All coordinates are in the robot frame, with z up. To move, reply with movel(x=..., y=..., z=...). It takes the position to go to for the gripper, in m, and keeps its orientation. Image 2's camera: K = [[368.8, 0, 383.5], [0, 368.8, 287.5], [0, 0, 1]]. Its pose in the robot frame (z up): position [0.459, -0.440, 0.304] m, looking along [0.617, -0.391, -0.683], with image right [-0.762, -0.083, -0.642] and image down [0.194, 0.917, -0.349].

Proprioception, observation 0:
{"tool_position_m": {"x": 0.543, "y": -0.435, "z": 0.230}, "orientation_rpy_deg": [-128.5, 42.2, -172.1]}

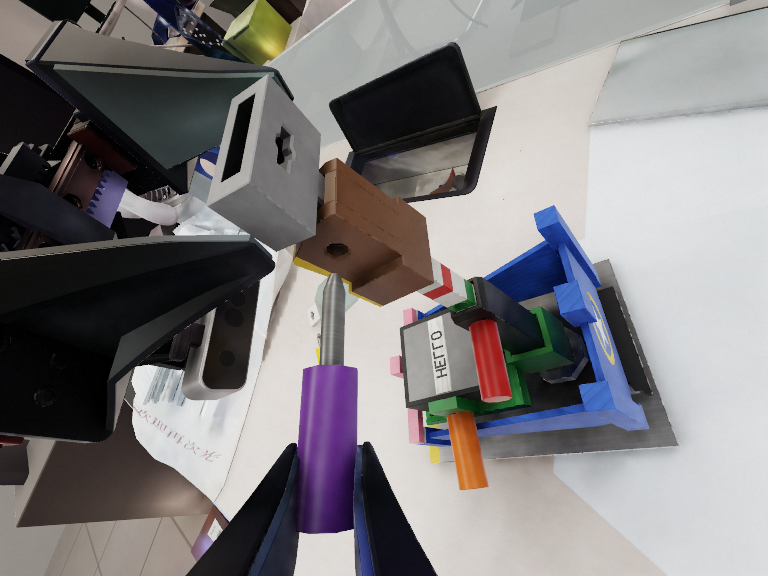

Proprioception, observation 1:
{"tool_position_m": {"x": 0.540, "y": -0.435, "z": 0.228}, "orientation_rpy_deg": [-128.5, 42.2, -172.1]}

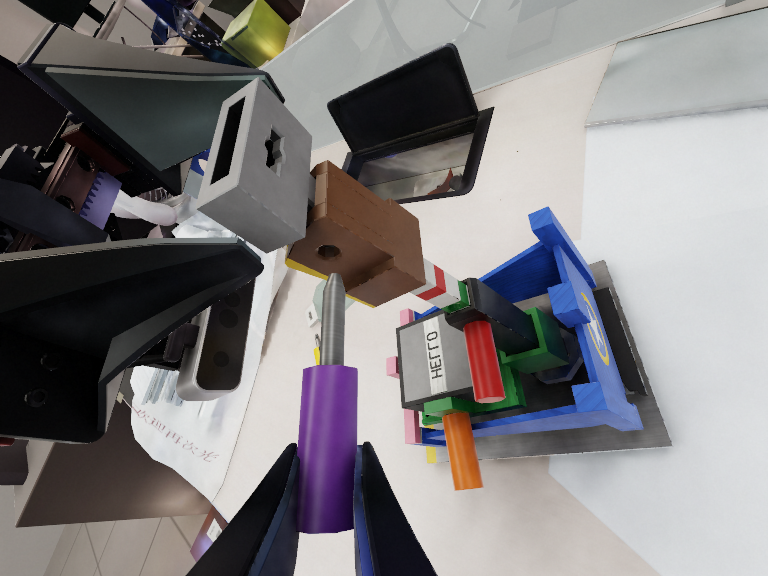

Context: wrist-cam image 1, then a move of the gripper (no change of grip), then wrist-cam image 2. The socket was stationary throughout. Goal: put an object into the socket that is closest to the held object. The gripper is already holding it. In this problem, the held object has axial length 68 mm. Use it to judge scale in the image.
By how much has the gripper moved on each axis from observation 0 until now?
{"x": -0.003, "y": 0.000, "z": -0.002}

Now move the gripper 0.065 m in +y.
movel(x=0.540, y=-0.370, z=0.228)
